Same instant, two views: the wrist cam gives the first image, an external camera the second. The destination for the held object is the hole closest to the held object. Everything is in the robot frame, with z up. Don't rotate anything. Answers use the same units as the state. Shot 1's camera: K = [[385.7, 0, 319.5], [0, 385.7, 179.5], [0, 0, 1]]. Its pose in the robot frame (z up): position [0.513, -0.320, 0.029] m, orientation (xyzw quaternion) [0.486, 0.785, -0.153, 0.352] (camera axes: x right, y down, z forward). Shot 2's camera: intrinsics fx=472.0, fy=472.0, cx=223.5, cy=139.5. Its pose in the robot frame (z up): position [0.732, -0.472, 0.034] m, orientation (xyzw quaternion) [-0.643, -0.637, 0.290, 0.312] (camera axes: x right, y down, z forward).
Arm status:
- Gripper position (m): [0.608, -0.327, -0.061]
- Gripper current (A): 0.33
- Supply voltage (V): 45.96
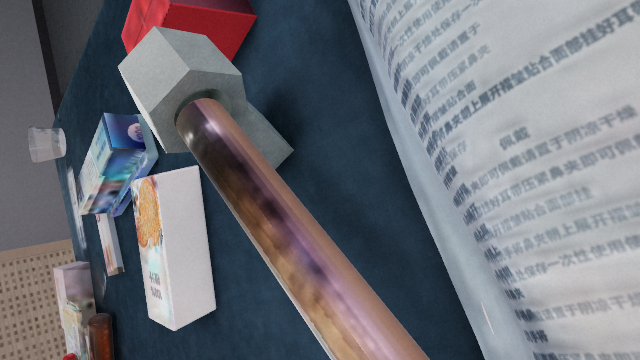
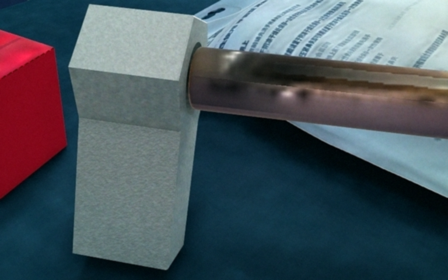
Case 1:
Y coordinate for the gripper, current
-0.327 m
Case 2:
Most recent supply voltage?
45.96 V
